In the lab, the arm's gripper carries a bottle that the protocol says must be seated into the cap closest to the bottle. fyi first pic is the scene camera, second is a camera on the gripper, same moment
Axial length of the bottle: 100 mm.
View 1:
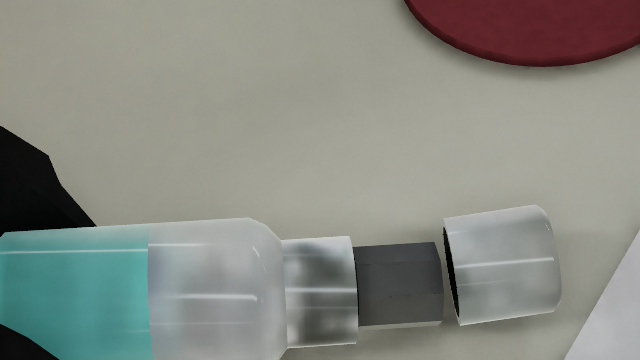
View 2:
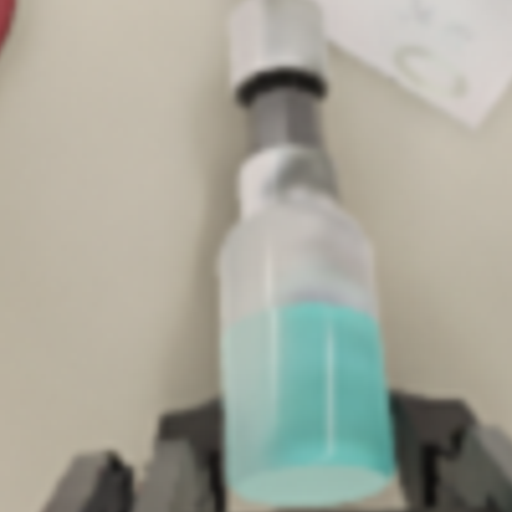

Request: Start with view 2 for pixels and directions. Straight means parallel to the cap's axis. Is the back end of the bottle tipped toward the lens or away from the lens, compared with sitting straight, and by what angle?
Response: Toward the lens, 9°

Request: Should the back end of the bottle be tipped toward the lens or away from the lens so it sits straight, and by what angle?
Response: Away from the lens, 9°

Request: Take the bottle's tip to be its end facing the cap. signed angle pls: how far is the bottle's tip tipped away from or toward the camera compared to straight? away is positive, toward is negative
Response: +9°

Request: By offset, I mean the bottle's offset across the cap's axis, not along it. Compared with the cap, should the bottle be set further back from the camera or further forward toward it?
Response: Further forward

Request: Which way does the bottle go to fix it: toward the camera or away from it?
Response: Toward the camera, 3.4 mm.
